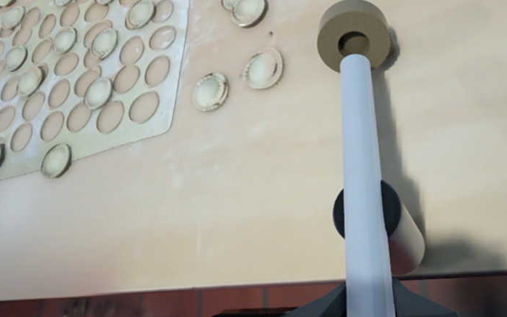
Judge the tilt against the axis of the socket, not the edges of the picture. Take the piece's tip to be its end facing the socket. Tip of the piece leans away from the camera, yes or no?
No
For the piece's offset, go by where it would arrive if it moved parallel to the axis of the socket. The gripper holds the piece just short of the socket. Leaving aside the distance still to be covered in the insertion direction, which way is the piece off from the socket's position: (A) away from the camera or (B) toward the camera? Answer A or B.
B
